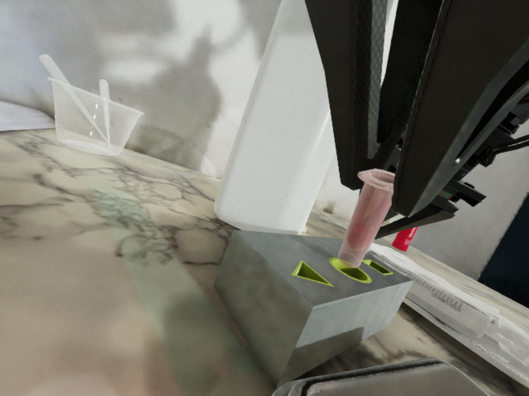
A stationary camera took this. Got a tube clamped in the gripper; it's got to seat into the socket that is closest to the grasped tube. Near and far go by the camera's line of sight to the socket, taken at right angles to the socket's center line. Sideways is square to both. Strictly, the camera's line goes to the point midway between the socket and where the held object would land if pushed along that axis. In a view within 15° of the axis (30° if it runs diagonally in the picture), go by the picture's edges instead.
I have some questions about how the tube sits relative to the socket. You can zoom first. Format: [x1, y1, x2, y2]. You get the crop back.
[280, 160, 430, 310]
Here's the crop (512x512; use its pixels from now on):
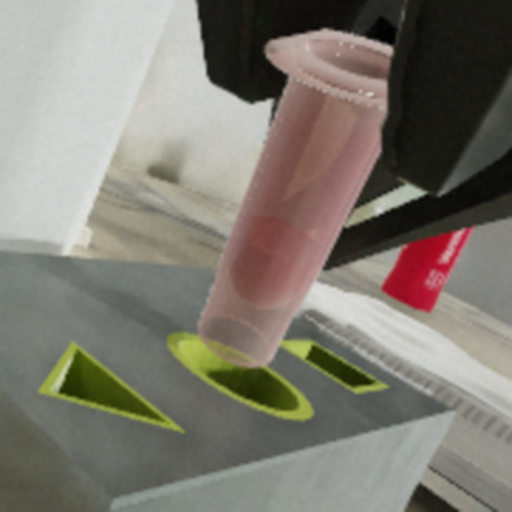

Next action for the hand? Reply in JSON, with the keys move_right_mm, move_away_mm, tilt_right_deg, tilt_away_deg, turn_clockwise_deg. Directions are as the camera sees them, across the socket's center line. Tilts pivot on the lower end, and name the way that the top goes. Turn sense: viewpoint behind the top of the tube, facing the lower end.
{"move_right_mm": 1.6, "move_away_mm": -1.0, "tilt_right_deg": 1, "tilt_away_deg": 22, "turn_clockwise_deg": 0}
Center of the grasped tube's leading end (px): [234, 339]
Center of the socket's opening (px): [237, 373]
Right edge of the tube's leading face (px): [272, 358]
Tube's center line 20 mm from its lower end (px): [304, 182]
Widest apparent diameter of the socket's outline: 135 px
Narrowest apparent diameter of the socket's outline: 36 px
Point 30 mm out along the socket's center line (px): [364, 107]
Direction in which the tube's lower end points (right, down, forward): [-0.14, 0.87, 0.47]
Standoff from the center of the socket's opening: 2.8 mm
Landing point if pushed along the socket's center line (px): [223, 362]
